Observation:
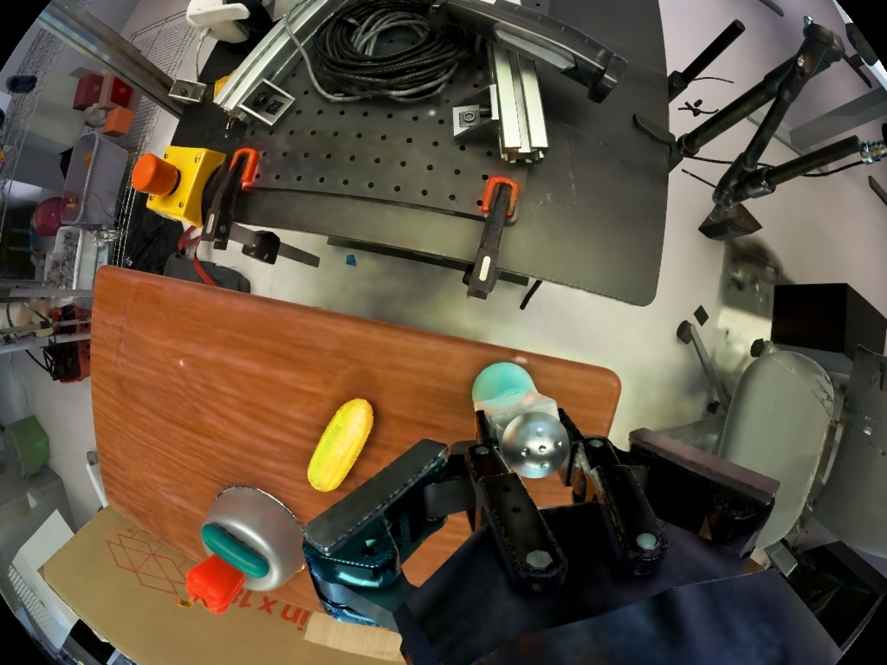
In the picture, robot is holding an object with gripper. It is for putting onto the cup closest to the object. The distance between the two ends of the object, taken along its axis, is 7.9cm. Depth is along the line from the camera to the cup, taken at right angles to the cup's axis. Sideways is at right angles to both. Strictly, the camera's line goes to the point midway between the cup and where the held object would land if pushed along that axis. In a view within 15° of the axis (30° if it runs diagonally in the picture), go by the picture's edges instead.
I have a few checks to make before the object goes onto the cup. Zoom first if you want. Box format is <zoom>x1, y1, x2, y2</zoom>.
<zoom>390, 280, 660, 550</zoom>
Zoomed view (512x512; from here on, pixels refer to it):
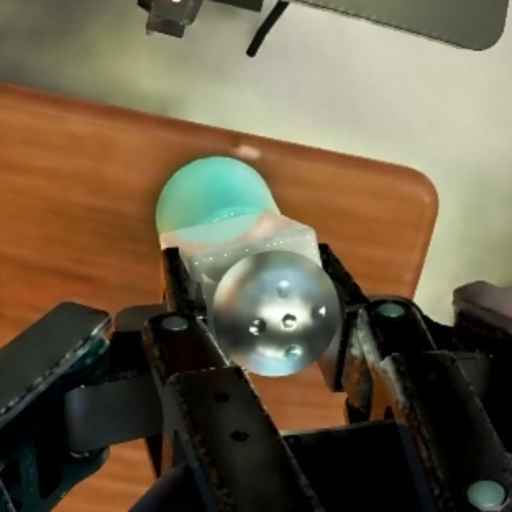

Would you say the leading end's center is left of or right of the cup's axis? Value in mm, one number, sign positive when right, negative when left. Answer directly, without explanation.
-6.0

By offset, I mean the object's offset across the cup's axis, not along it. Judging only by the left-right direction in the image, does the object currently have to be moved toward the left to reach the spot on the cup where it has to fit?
No

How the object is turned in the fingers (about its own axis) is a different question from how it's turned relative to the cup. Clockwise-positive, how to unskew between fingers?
+11°

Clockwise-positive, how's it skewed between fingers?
-11°

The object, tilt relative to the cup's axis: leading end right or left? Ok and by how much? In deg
Left, 6 degrees

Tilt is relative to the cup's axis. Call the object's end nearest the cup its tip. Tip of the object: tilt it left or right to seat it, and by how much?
Right by 6°

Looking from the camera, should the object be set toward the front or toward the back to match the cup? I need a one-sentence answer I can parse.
It should be set toward the back.

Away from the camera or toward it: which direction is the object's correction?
Away from the camera.

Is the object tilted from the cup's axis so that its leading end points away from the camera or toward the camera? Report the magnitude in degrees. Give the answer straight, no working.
Away, 12 degrees

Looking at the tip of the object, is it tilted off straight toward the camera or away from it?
Away

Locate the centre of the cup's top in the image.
[241, 264]

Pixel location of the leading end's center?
[226, 277]

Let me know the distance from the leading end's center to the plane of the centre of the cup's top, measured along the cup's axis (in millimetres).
15.6 mm

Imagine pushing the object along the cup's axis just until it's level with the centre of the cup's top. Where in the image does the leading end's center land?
[219, 261]

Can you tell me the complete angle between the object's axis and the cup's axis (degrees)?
13 degrees
